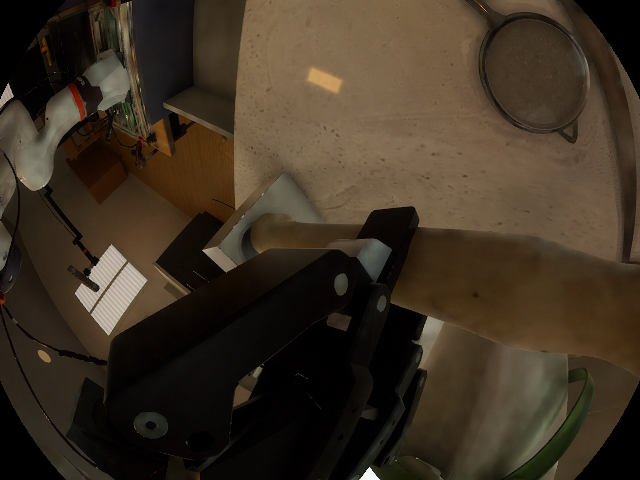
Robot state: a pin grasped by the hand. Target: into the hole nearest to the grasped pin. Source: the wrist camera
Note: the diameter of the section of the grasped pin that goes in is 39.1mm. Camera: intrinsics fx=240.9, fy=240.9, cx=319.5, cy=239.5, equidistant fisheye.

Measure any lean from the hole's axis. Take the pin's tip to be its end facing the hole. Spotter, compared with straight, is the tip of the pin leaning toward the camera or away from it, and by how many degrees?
Away from the camera, 9.8°
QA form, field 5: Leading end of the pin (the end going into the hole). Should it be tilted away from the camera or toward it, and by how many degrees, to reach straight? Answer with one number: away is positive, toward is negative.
-9.8°
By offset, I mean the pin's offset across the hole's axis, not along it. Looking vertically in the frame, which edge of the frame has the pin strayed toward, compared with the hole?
The top edge
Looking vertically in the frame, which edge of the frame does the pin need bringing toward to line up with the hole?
The bottom edge
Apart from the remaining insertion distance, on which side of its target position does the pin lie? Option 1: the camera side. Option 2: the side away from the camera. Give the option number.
2
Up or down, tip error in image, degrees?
Up 11.2°
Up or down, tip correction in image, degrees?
Down 11.2°
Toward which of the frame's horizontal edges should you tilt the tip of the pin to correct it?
Toward the bottom edge
